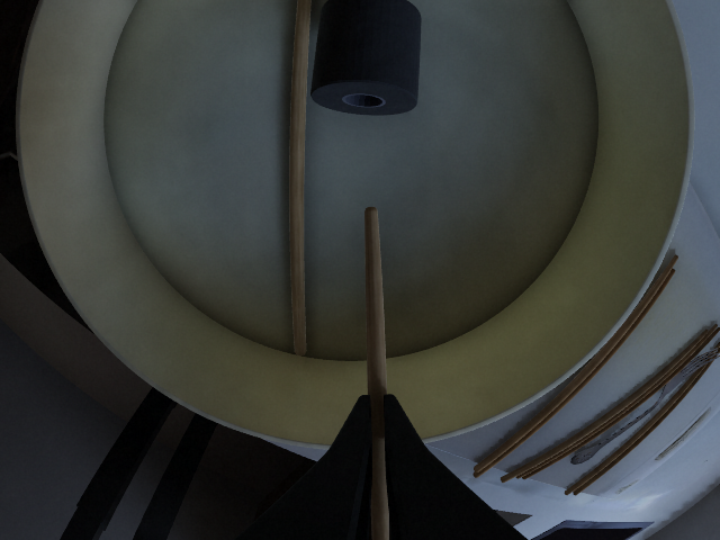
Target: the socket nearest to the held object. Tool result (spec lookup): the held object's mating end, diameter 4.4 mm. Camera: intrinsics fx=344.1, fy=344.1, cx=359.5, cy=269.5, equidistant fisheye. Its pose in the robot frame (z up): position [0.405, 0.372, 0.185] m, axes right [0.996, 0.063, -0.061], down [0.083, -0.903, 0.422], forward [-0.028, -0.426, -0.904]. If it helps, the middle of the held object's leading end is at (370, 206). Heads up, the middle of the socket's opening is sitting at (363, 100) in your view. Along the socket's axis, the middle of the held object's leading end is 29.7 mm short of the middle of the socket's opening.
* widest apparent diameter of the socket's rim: 37 px
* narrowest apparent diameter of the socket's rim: 11 px
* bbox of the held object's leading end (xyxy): [364, 206, 377, 207]
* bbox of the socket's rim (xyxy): [345, 94, 382, 106]
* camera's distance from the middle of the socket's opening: 9.9 cm
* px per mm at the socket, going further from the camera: 1.1
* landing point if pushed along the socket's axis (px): (378, 104)

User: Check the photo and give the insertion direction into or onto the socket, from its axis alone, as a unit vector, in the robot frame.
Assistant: [0.00, 0.96, -0.27]

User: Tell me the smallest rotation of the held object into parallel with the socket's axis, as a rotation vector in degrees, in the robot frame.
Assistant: [3, -2, -7]

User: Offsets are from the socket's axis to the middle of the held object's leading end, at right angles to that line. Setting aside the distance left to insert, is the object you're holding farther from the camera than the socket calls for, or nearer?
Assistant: Farther

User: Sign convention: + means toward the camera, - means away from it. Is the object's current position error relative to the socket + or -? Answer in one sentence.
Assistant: The error is -.

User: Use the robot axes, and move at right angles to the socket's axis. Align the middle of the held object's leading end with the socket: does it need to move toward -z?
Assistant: no

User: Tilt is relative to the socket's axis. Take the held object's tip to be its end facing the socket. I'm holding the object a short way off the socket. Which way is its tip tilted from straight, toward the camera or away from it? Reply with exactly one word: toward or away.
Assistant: away

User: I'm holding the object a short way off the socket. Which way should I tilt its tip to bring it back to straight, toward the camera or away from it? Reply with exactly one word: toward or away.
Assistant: toward

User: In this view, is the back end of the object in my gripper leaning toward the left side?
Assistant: No
